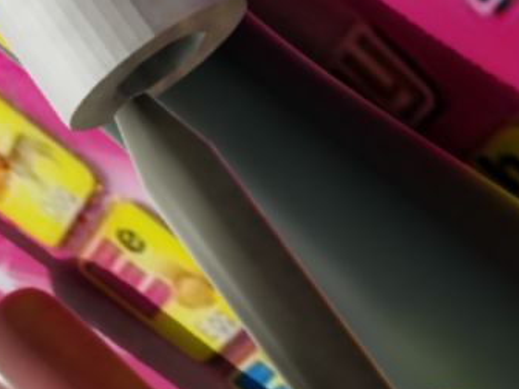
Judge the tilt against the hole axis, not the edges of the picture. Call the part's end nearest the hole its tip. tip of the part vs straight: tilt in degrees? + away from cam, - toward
+3°
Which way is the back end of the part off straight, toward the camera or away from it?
Toward the camera, by 3°.
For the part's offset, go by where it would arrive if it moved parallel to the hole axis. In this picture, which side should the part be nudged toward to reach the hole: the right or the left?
It should be nudged toward the right.
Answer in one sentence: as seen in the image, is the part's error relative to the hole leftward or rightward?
Its error is leftward.
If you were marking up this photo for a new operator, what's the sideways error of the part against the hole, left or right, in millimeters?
Left, 3.4 mm
